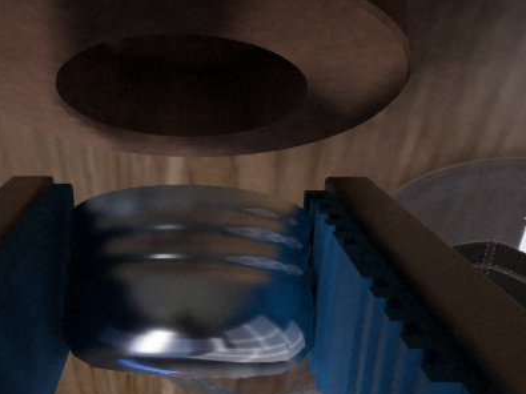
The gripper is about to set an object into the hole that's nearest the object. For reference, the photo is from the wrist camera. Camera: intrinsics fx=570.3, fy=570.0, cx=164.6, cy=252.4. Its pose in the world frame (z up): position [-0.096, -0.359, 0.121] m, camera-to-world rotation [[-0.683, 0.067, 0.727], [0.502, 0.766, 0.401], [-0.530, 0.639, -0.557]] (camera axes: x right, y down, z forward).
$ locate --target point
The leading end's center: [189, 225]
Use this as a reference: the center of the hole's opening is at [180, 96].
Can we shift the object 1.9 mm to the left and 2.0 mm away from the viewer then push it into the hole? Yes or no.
No. That move goes the wrong way. Tilt the object's tail end 6° away from the viewer, pivoting on its leading end. Shift the object 1.9 mm to the left and 2.0 mm toward the viewer. Then slide it straight in.
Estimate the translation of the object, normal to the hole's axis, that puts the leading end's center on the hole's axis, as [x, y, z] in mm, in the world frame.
[-0.1, -2.0, 1.9]
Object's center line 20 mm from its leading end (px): [186, 369]
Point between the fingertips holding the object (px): [187, 252]
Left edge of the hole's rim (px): [57, 93]
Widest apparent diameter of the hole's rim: 252 px
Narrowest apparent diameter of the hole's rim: 102 px
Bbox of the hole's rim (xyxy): [55, 33, 307, 136]
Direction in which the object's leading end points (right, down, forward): [0.04, -0.97, 0.23]
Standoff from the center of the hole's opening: 18.4 mm
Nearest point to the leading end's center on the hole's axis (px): [176, 222]
